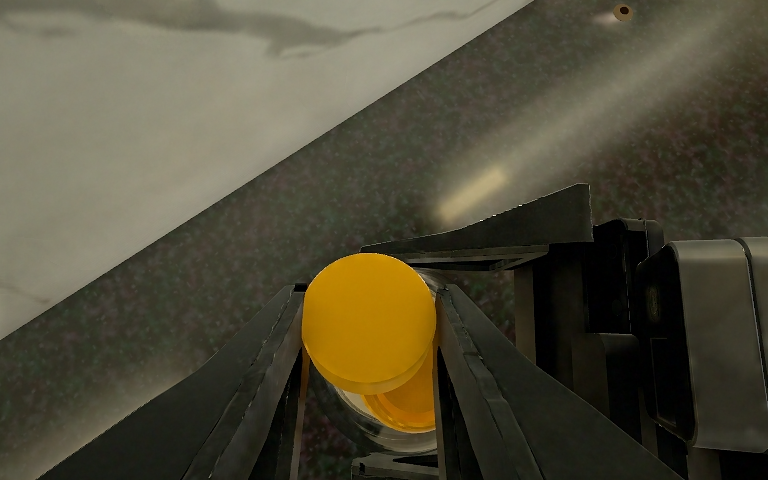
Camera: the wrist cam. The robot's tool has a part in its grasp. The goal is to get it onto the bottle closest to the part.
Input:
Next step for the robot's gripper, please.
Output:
Tilt the part's rear end 15° down in the image, pivoting on its leading end. Shift the part 11.9 mm right and 10.5 mm down in the image. Then push it straight on.
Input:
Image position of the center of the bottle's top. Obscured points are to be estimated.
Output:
x=418, y=374
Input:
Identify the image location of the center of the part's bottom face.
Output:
x=368, y=329
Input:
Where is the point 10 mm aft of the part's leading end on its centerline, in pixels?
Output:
x=368, y=316
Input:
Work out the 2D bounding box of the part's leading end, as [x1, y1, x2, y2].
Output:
[305, 271, 430, 395]
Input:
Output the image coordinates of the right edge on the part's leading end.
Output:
x=430, y=329
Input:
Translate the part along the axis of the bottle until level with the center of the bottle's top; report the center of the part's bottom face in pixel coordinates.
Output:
x=369, y=329
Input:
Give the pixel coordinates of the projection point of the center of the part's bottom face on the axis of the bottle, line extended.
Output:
x=420, y=376
